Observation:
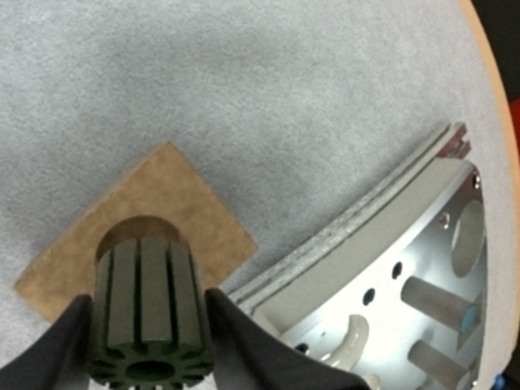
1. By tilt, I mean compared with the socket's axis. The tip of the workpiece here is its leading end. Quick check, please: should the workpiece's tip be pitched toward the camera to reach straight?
No

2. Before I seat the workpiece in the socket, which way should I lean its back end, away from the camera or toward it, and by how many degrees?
Toward the camera, by 24 degrees.

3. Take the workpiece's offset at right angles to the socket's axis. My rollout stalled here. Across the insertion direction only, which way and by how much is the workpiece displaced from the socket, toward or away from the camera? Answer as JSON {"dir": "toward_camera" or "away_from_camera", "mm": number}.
{"dir": "toward_camera", "mm": 2}

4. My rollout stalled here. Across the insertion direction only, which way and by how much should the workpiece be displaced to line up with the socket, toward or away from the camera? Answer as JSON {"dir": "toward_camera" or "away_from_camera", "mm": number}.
{"dir": "away_from_camera", "mm": 2}

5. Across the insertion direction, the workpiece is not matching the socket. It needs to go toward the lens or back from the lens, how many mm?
Back from the lens, 2 mm.

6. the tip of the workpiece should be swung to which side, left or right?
left

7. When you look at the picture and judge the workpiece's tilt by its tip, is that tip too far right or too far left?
The tip is too far right.
